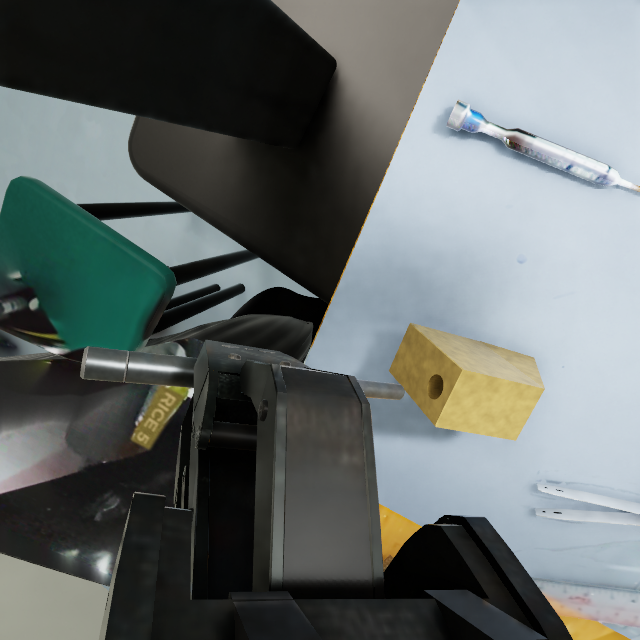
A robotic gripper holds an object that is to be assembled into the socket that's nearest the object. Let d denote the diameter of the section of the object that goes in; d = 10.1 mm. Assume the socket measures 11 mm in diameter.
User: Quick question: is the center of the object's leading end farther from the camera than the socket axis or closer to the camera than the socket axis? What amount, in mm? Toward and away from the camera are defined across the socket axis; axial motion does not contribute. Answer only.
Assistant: Closer, 0.9 mm
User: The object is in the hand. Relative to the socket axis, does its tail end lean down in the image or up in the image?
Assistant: Down
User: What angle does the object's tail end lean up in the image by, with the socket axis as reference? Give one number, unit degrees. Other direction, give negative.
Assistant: -5
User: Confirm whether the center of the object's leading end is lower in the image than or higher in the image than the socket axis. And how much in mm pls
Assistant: Lower, 5.1 mm
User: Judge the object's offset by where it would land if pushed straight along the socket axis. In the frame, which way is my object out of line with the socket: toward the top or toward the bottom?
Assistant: bottom
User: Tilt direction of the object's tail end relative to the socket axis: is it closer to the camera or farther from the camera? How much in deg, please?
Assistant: Closer, 2 deg
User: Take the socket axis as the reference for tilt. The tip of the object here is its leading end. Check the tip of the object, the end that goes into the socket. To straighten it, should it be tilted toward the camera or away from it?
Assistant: Toward the camera
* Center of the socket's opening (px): (435, 386)
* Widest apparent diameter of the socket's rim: 25 px
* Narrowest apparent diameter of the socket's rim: 16 px
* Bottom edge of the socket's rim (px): (432, 399)
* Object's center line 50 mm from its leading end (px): (289, 381)
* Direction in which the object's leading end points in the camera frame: [0.90, 0.14, 0.41]
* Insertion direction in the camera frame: [0.90, 0.23, 0.37]
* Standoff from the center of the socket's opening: 17.2 mm
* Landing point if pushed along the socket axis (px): (434, 398)
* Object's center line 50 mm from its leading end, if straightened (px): (289, 369)
